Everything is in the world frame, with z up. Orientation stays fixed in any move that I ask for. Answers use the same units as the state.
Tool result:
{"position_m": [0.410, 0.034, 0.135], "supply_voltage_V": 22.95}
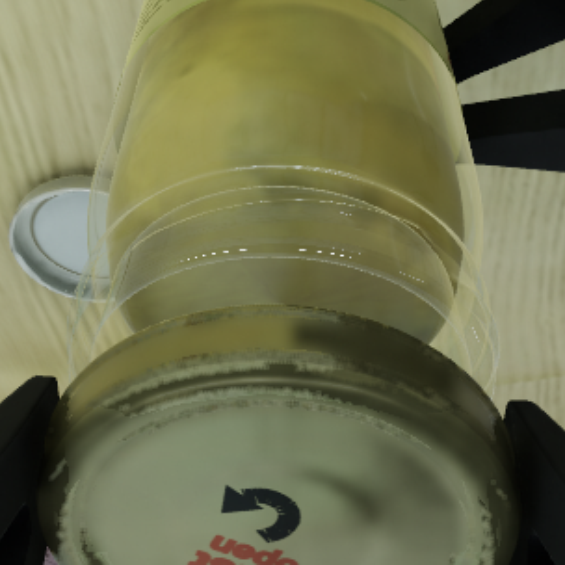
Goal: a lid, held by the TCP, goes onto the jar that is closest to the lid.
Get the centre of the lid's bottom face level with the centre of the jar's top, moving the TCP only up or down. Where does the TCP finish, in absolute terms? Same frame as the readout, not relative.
[0.410, 0.034, 0.131]
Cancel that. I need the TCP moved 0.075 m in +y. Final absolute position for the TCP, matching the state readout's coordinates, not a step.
[0.410, 0.109, 0.135]
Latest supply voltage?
22.95 V
